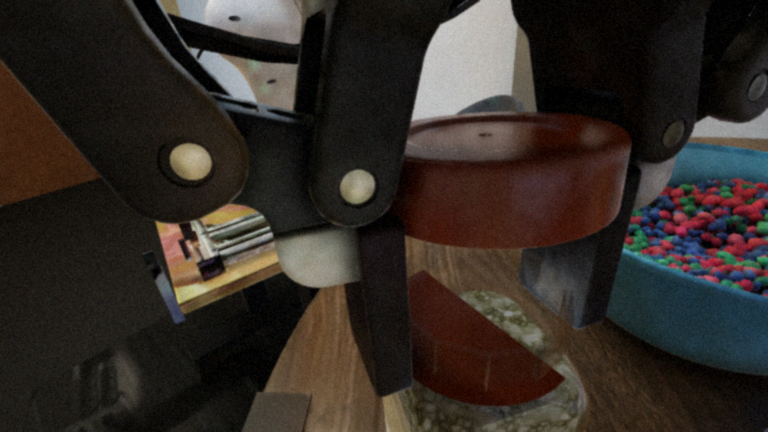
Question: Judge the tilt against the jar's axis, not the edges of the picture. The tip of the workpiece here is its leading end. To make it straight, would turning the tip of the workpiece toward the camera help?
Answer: No

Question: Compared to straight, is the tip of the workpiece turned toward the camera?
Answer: Yes

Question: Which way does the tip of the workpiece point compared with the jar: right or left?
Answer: Right

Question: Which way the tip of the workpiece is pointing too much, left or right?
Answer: It points too much to the right.
